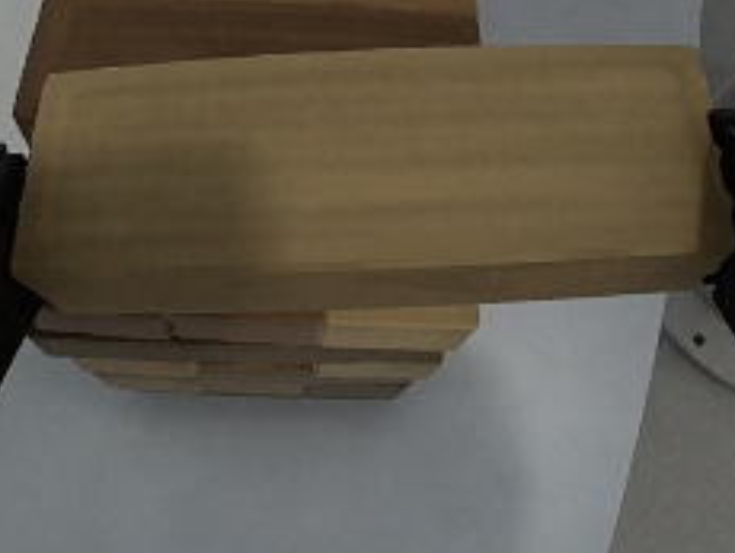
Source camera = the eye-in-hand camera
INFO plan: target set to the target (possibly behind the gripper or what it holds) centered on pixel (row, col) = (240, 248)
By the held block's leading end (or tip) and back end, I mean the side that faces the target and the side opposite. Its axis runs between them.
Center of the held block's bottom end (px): (375, 207)
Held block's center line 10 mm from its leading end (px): (371, 163)
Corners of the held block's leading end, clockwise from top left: (88, 132), (660, 108), (697, 291), (63, 315)
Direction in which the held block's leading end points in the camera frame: [0.04, 0.41, 0.91]
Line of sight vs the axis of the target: 23°
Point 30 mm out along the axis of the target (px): (246, 127)
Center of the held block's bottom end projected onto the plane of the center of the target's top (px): (346, 292)
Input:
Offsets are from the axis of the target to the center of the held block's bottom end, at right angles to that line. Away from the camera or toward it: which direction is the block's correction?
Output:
Away from the camera.
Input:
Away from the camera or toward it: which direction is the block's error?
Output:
Toward the camera.
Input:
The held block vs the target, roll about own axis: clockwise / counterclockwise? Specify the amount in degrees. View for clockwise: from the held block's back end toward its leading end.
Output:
Counterclockwise, 1°
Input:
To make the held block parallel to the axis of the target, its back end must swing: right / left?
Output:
Right
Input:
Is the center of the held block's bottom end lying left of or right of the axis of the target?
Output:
Right
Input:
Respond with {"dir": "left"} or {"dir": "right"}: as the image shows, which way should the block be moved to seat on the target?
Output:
{"dir": "left"}
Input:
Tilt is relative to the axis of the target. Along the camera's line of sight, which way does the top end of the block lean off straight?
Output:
Toward the camera
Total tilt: 11°
